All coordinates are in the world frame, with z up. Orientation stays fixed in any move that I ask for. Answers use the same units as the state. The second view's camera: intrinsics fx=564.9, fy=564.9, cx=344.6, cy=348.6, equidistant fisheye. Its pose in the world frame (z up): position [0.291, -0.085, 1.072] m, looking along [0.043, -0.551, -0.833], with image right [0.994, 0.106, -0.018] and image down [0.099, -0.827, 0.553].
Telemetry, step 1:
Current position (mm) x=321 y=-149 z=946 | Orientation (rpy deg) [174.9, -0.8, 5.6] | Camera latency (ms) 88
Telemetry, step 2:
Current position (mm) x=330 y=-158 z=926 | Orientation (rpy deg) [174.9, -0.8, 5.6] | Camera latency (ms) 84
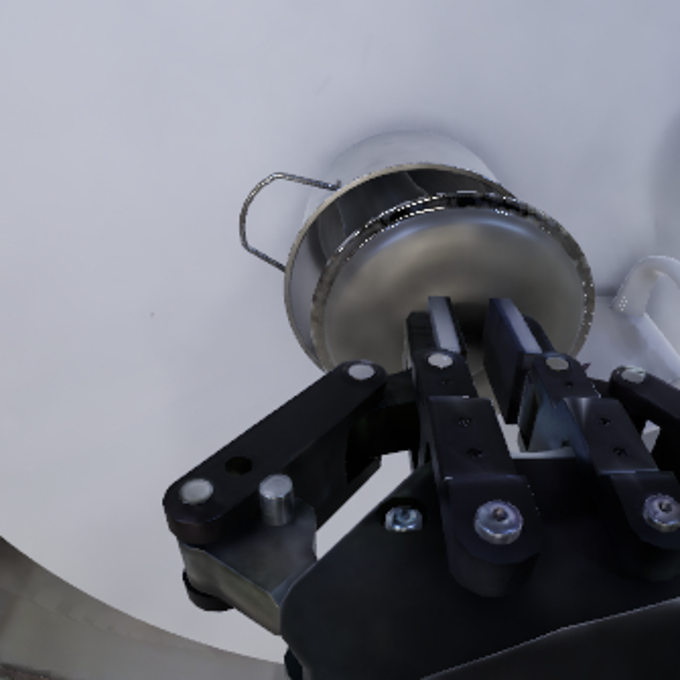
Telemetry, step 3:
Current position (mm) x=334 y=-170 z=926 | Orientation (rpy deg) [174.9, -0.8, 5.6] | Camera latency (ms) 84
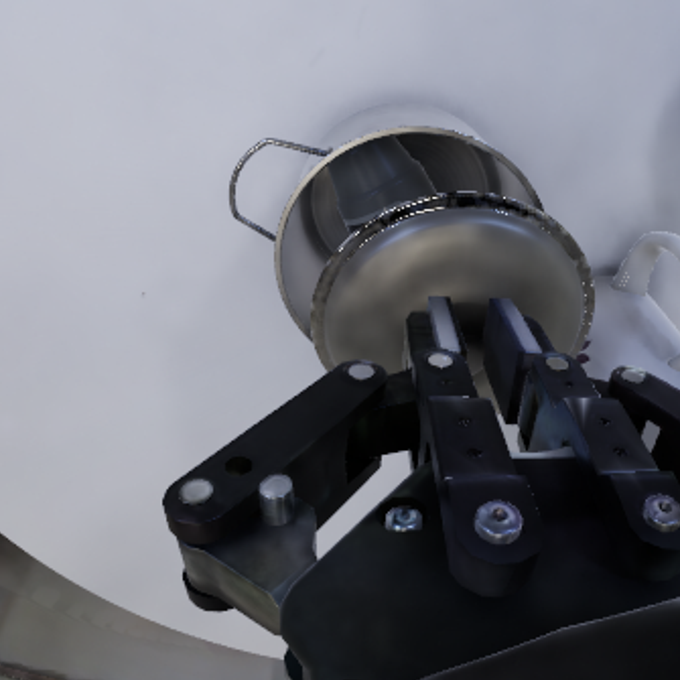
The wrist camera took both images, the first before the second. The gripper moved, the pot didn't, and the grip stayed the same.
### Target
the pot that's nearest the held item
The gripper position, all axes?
x=334 y=-170 z=926
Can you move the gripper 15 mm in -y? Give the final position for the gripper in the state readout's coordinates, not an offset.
x=334 y=-185 z=926
